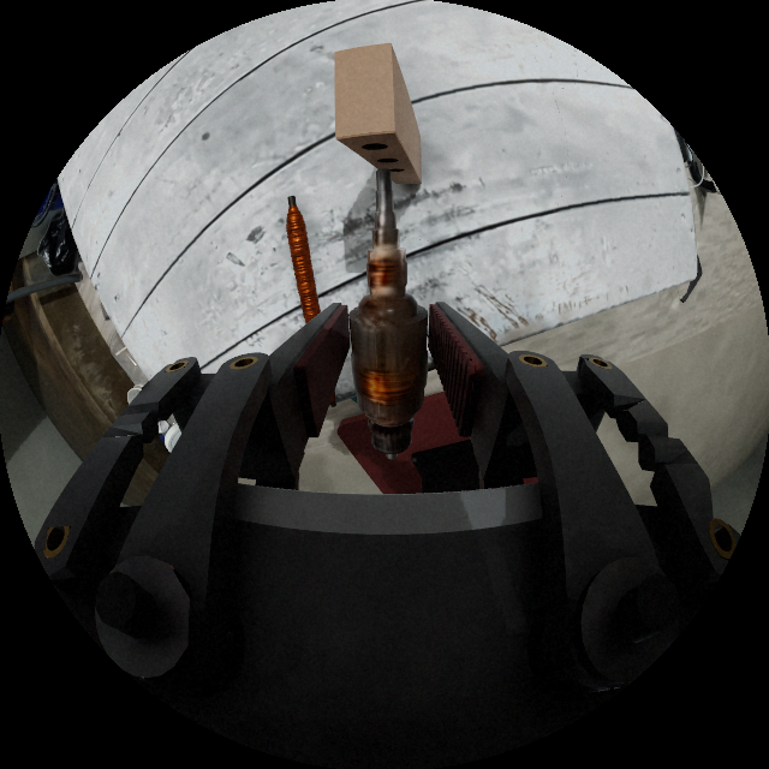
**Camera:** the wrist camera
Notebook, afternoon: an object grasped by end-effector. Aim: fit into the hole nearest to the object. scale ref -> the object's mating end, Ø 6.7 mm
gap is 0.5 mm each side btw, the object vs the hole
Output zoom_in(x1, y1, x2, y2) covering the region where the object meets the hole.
zoom_in(330, 110, 460, 240)
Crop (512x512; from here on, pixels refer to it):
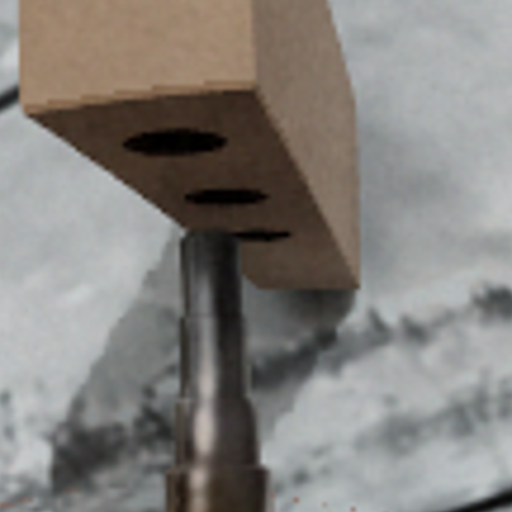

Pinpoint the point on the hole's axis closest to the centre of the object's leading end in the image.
[227, 225]

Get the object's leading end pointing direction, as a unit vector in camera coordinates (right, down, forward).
[-0.03, -0.83, -0.56]

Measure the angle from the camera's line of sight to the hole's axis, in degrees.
77

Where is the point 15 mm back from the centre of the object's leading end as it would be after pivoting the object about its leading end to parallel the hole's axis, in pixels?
[213, 376]

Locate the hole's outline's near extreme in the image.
[226, 188]

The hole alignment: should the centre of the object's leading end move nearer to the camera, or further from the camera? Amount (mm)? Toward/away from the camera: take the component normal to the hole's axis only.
4 mm nearer

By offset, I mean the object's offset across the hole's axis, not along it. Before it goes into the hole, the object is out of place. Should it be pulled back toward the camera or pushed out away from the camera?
Pulled back

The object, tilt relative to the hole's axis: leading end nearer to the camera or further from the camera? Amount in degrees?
1° further

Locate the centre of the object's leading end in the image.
[209, 233]

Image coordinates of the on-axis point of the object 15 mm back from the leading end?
[214, 376]

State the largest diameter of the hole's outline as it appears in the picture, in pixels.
84

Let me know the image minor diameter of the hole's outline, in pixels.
17

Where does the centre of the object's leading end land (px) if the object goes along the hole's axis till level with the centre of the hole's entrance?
[208, 207]
